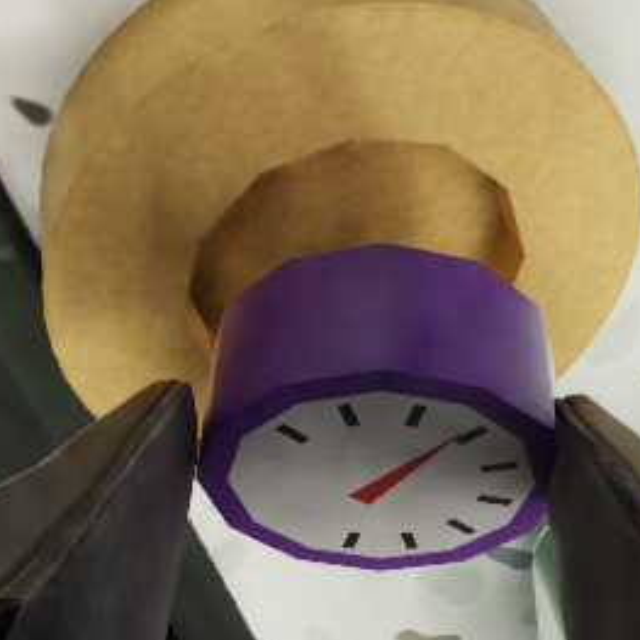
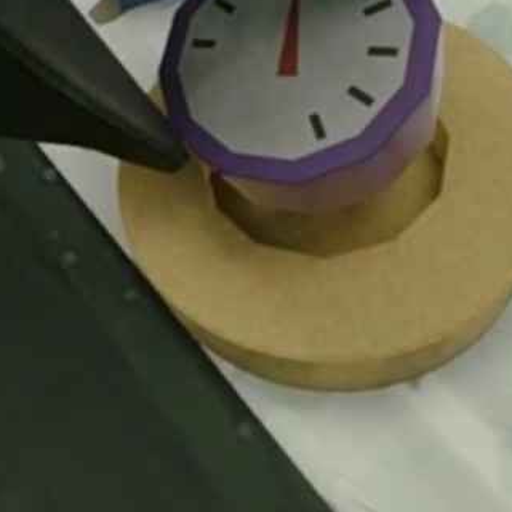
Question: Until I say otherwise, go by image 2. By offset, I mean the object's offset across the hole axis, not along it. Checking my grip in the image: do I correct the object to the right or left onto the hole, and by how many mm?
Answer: Right, 0.7 mm
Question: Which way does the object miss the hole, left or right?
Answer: left
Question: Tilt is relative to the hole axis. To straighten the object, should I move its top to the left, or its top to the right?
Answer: Top to the right
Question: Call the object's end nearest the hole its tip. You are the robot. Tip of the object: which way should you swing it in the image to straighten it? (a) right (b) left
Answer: b
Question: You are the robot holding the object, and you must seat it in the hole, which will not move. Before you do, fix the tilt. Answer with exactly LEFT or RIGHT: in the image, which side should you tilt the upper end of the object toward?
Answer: RIGHT
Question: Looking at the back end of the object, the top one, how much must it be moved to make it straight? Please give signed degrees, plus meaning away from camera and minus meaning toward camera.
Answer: +14°
